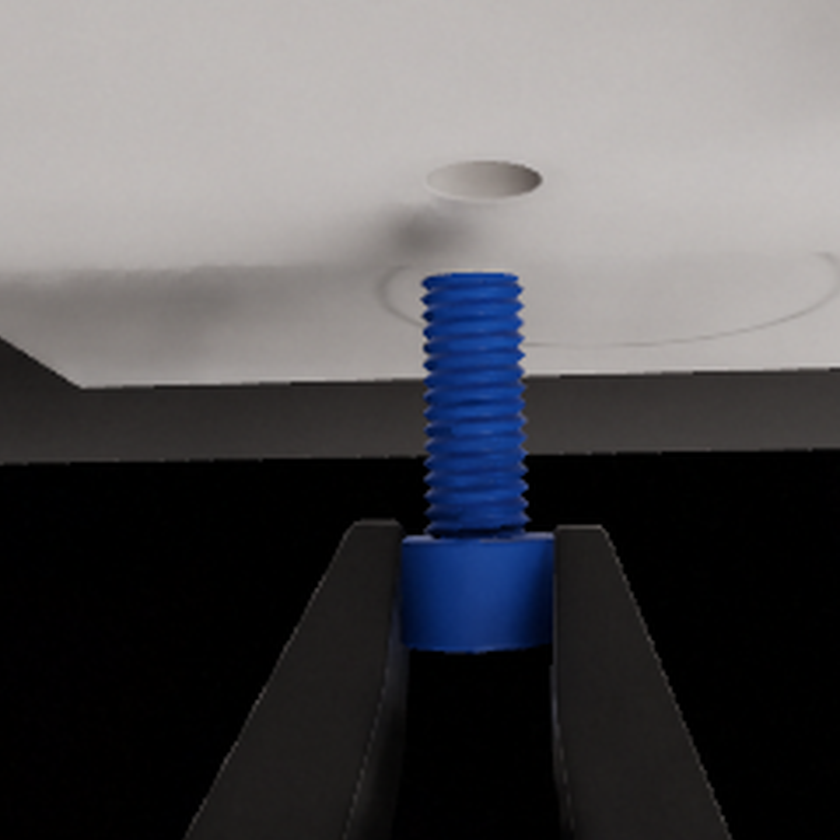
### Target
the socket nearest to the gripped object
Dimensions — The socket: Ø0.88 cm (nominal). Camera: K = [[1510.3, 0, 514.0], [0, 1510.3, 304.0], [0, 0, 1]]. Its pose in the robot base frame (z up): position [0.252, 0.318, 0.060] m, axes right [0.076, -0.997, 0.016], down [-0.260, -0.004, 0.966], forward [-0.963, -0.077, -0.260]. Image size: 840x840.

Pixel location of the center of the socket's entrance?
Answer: [483, 182]
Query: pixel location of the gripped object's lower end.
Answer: [472, 278]
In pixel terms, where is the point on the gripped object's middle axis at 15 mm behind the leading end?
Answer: [475, 468]
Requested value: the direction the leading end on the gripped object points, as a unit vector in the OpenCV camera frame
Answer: [-0.02, -0.99, 0.10]
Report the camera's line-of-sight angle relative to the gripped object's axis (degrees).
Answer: 83
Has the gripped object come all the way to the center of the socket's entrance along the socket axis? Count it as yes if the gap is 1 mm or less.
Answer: No
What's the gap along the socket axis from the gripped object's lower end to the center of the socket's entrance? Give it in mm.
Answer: 7.0 mm
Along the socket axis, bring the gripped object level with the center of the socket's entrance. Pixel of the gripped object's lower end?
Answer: [471, 195]
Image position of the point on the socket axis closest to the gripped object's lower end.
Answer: [484, 268]
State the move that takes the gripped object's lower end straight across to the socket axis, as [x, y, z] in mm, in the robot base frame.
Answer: [3.0, -0.8, 0.0]
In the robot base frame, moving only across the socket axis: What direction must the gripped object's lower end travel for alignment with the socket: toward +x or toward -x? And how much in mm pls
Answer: 3.0 mm +x
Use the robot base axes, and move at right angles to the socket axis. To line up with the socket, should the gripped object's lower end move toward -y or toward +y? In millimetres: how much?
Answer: 0.8 mm -y
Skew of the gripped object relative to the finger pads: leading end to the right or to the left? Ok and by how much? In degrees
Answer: 2 deg left
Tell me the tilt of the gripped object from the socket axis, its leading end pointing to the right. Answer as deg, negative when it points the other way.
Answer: -1
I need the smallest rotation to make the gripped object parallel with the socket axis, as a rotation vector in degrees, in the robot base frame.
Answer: [-1, 9, 0]
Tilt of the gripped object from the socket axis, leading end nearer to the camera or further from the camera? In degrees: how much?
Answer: 9 deg nearer
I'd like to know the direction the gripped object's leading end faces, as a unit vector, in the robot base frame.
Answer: [0.16, 0.02, -0.99]
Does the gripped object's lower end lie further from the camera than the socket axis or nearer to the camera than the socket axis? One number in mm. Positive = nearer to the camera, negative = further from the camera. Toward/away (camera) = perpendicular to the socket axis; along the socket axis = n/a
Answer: -2.9
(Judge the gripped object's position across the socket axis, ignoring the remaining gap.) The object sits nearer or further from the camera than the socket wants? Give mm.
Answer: Further, 2.9 mm.
